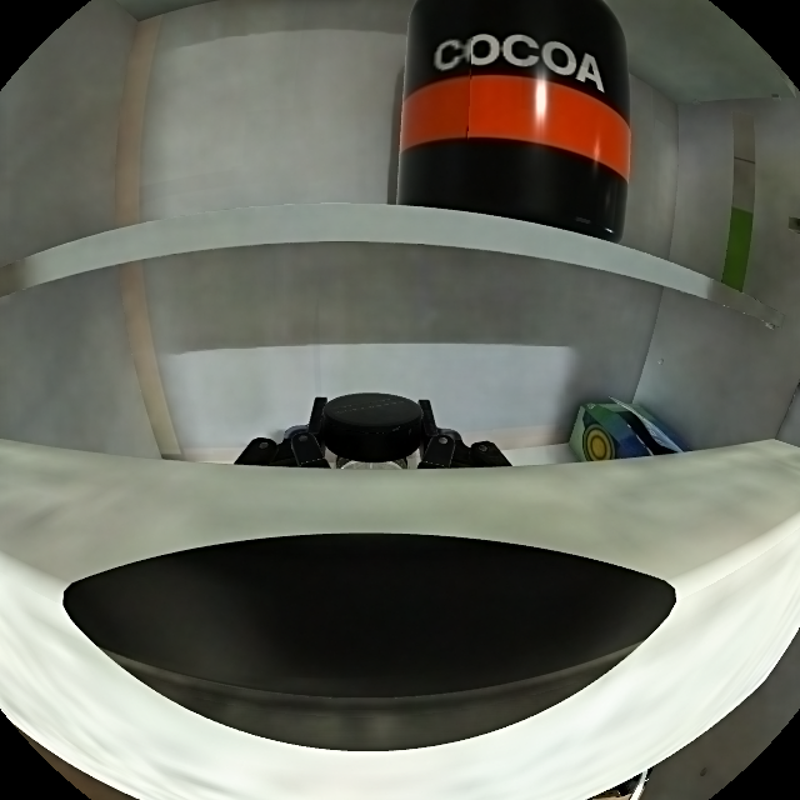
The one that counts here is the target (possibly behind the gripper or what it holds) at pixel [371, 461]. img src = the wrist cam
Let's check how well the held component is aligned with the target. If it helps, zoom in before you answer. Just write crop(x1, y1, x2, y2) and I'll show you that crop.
crop(230, 360, 440, 570)
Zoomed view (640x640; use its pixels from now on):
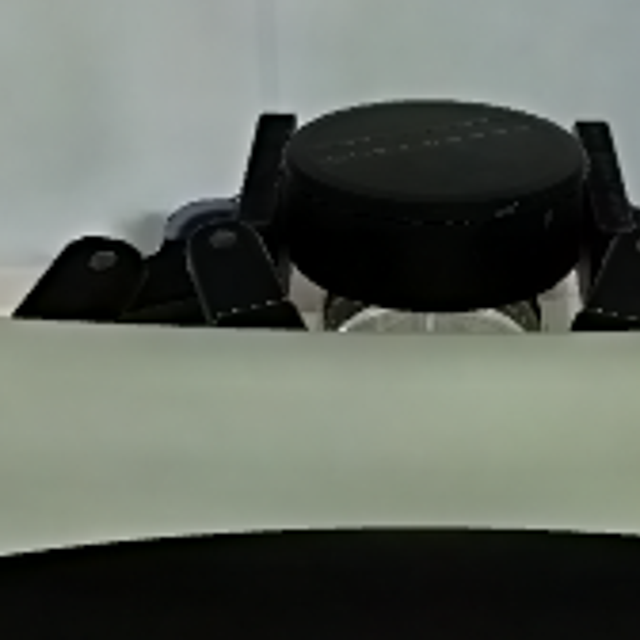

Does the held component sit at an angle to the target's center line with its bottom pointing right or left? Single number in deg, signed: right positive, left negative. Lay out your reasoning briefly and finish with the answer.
Bottom at (433, 242)
10 mm back along its center line: (434, 192)
If it were straight, that would be at (434, 196)
The difference has a component of 0.2 px right
At about 5.52 px/mm, that's 0.2 / 5.52 = 0.0 mm
Its rear end leans asin(0.0 / 10) = 0° that way
Answer: 0

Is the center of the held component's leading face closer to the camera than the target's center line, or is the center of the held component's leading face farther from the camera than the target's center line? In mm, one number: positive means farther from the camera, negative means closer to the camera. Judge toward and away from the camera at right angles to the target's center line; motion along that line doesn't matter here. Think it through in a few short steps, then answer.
Bottom at (433, 242), target at (432, 310)
Gap along the axis ≈ 26.6 mm
Pushed straight on, it lands at (432, 352)
Its miss has a component of 42.0 px closer to the camera
Scale that way ≈ 3.05 px/mm
Offset = 42.0 / 3.05 = 13.8 mm
Answer: -13.8

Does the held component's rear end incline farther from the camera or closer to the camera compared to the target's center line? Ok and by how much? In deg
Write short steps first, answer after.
If it were straight, the held component would be seen about 56° from end-on
It's seen about 64° from end-on
Its rear end leans 64 - 56 = 8° farther from the camera, so its bottom points closer to the camera
Answer: farther, 8 deg

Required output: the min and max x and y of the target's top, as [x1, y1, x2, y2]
[316, 244, 548, 387]

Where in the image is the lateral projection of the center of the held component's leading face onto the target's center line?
(433, 203)

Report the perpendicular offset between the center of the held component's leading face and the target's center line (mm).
13.8 mm
